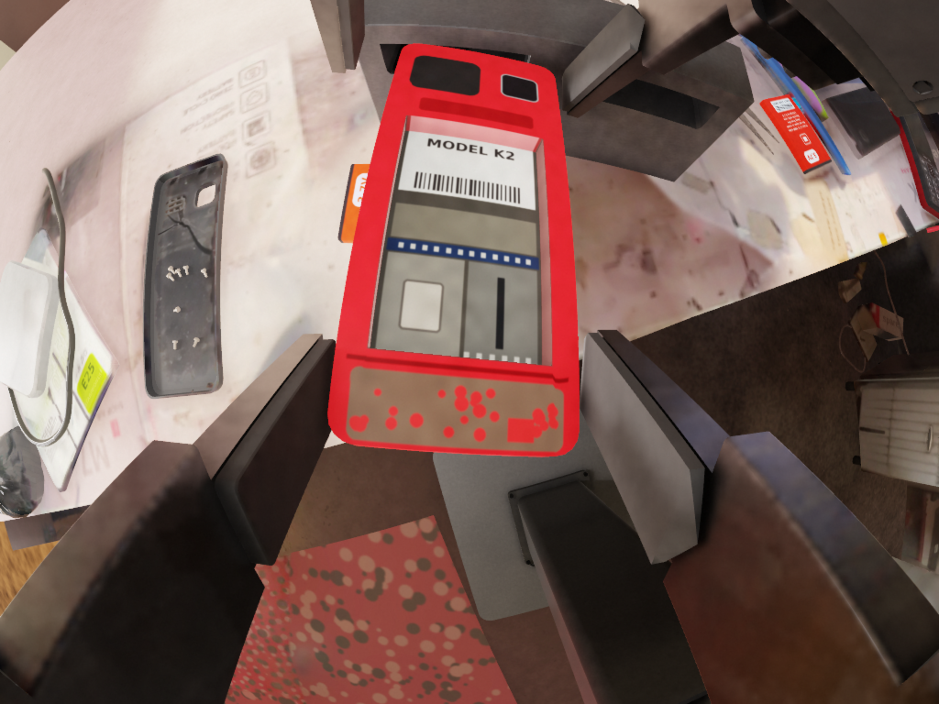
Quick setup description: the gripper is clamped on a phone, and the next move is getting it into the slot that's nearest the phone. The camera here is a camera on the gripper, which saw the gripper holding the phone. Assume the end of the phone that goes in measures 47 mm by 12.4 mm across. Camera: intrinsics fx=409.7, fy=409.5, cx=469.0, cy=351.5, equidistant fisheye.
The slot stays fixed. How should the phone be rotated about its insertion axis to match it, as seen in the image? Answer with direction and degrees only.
counterclockwise 10 degrees

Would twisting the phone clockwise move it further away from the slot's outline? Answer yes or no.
Yes

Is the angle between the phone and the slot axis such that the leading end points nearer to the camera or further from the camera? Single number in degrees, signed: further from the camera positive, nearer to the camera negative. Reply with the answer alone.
13

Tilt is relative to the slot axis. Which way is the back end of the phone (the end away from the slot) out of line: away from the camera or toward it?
Toward it

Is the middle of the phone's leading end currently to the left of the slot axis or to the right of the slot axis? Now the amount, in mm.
right, 7.6 mm

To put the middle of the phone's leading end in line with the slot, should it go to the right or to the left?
left

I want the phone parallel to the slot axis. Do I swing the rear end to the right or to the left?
left

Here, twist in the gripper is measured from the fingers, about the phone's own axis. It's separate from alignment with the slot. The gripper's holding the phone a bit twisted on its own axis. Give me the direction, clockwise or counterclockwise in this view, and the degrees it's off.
Clockwise, 10°

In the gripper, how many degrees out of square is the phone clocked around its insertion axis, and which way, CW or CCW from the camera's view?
10° CW

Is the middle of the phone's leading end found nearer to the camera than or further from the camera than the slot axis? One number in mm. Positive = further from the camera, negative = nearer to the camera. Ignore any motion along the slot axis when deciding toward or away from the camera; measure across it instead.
-11.4
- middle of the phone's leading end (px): [476, 67]
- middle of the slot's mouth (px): [454, 62]
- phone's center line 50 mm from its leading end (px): [468, 182]
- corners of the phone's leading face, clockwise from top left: [408, 42], [549, 68], [537, 95], [405, 72]
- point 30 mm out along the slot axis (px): [438, 126]
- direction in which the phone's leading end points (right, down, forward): [0.05, -0.96, 0.27]

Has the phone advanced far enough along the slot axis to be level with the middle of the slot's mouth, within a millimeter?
no
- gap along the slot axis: 11.2 mm
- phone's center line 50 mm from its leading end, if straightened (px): [450, 201]
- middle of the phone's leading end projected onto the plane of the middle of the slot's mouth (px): [481, 45]
